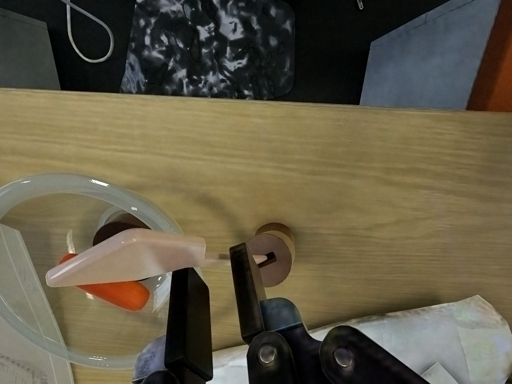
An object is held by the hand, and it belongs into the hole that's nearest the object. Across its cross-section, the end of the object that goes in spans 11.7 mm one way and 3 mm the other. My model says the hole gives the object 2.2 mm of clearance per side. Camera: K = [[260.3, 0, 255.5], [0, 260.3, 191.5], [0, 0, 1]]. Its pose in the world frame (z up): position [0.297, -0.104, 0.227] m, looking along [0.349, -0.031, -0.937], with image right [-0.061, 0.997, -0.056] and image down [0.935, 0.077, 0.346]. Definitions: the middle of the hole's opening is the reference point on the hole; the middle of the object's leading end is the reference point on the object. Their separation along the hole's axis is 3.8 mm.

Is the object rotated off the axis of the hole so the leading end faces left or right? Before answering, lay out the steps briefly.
Leading end at (260, 260)
50 mm back along its center line: (239, 260)
If it were straight, that would be at (243, 275)
The difference has a component of 4.6 px left
At about 1.81 px/mm, that's 4.6 / 1.81 = 2.5 mm
Its back end leans asin(2.5 / 50) = 3° that way, so its leading end points right
Final answer: right

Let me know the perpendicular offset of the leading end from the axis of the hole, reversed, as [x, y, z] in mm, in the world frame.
[-0.1, 2.9, 0.5]

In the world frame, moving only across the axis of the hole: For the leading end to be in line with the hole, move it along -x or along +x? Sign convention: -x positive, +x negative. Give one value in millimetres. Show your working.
Move right ≈ 3.0 mm, along [-0.15, 0.98, 0.12]
Move toward the bottom of the picture ≈ 0.4 mm, along [0.90, 0.08, 0.43]
x: 3.0 × -0.15 + 0.4 × 0.9 = -0.1 mm
Final answer: 0.1

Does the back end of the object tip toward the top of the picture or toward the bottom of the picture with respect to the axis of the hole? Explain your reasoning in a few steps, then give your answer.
Leading end at (260, 260)
50 mm back along its center line: (239, 260)
If it were straight, that would be at (243, 275)
The difference has a component of 15.1 px toward the top of the picture
At about 1.91 px/mm, that's 15.1 / 1.91 = 7.9 mm
Its back end leans asin(7.9 / 50) = 9° that way, so its leading end points toward the bottom of the picture
Final answer: up

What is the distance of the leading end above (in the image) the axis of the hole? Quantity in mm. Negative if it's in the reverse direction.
0.4

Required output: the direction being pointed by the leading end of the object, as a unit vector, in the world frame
[0.55, 0.23, -0.81]

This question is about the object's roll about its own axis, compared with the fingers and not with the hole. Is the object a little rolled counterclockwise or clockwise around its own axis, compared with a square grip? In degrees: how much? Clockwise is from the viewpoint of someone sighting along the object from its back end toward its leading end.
5° counterclockwise

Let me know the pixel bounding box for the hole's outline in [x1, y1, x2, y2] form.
[253, 251, 277, 269]

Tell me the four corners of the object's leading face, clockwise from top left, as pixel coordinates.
(253, 261), (266, 255), (267, 259), (254, 265)

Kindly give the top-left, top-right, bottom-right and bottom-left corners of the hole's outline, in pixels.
(253, 259), (273, 251), (277, 260), (257, 269)

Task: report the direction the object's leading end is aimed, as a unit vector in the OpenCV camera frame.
[0.24, 0.25, 0.94]

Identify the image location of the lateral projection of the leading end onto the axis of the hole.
(264, 261)

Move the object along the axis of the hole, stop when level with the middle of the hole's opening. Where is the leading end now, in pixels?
(261, 259)
